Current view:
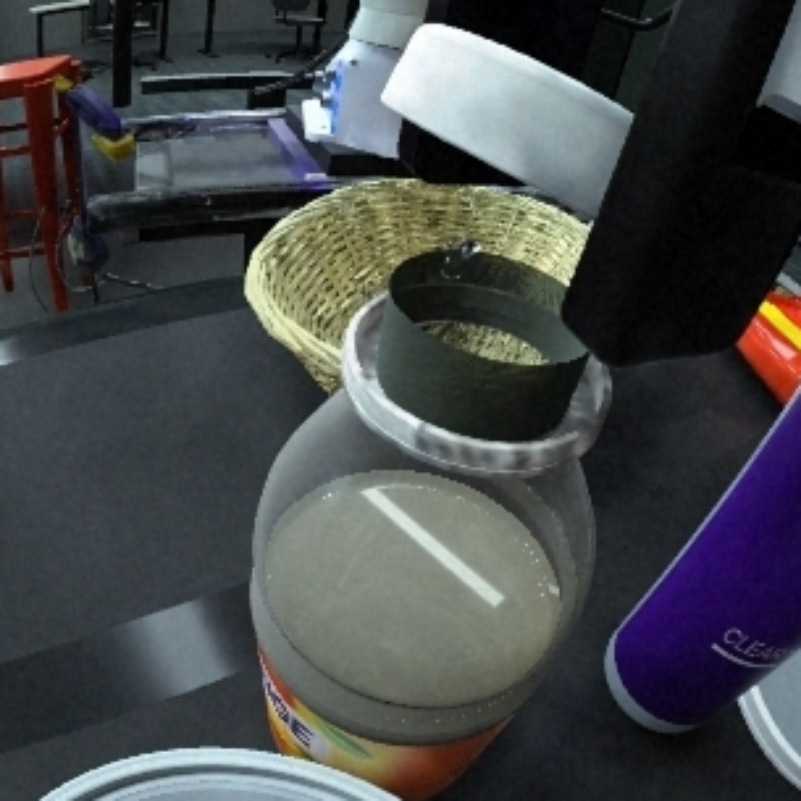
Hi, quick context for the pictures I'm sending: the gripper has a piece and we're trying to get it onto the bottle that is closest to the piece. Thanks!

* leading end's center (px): (532, 169)
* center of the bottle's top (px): (485, 350)
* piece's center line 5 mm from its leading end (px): (555, 129)
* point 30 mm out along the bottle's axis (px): (553, 121)
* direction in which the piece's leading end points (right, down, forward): [-0.43, 0.73, 0.53]
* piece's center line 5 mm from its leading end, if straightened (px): (545, 126)
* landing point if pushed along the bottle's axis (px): (480, 350)

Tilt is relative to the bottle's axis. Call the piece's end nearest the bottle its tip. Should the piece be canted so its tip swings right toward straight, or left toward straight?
Right

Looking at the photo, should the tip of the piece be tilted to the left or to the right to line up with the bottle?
To the right.

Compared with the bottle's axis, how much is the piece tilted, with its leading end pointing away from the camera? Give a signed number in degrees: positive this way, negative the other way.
-10
